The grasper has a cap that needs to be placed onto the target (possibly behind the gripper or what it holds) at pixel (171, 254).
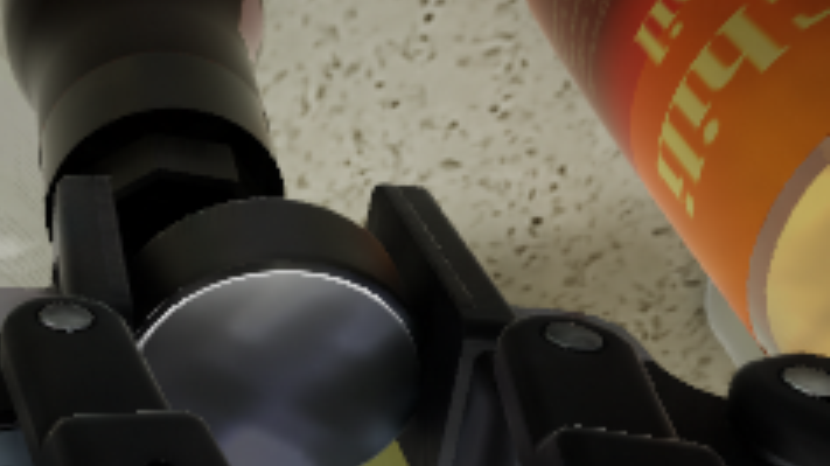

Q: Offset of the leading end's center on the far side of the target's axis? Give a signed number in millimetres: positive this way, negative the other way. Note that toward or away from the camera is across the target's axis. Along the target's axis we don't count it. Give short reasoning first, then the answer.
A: Leading end at (254,314), target at (171,254)
Gap along the axis ≈ 21.5 mm
Pushed straight on, it lands at (228,208)
Its miss has a component of 35.0 px to the near side
Scale that way ≈ 6.32 px/mm
Offset = 35.0 / 6.32 = 5.5 mm
=> -5.5
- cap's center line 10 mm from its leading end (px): (267,371)
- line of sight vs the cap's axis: 38°
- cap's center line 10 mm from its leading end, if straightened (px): (268,373)
